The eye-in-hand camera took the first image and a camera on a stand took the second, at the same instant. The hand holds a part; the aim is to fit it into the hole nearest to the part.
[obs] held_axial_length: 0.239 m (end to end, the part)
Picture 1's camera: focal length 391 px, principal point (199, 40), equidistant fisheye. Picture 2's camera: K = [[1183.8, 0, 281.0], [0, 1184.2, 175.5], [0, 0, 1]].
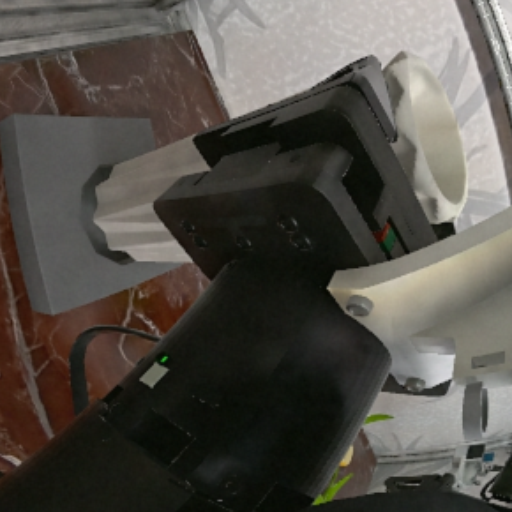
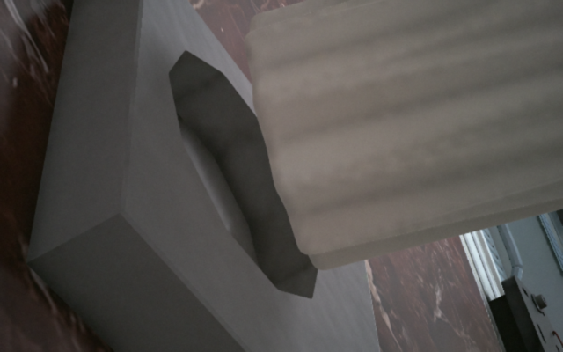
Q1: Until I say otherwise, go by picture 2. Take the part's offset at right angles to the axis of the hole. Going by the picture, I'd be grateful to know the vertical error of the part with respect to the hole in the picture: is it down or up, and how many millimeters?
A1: Up, 3.2 mm
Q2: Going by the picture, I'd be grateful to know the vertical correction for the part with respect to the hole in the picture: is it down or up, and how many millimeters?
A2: Down, 3.2 mm
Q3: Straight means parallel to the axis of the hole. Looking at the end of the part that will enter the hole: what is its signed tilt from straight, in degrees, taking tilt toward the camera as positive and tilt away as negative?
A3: 8°
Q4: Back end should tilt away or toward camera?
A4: toward
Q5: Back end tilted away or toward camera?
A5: away
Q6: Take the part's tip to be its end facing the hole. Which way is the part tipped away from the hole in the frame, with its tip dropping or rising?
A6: rising
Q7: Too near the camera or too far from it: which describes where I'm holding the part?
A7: Too near the camera.
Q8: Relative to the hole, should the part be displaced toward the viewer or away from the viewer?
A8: Away from the viewer
